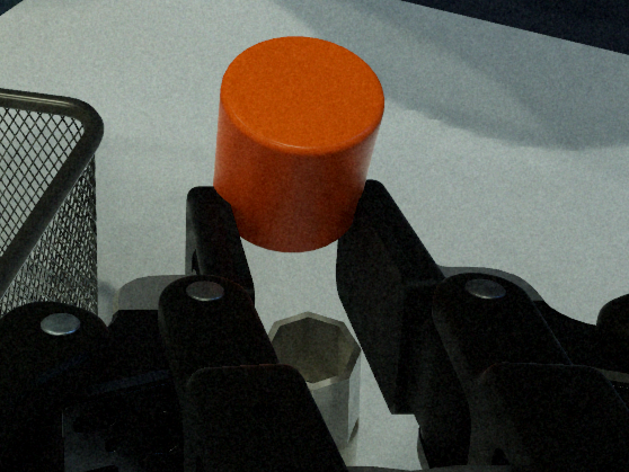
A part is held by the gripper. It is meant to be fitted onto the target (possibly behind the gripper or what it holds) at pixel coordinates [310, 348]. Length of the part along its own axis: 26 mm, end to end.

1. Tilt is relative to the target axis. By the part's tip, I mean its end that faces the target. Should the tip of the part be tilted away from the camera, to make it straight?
No

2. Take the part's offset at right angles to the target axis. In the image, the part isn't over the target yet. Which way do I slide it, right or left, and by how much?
Right, 3.9 mm

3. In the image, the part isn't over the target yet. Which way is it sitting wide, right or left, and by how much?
Left, 3.9 mm

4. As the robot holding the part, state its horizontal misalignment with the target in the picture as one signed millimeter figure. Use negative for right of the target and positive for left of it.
+3.9 mm

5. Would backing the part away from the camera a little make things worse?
No

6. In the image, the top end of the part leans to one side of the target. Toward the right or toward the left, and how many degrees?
Toward the right, 7°

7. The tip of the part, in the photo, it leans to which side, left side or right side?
left

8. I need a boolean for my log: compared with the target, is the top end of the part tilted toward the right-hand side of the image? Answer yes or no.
yes
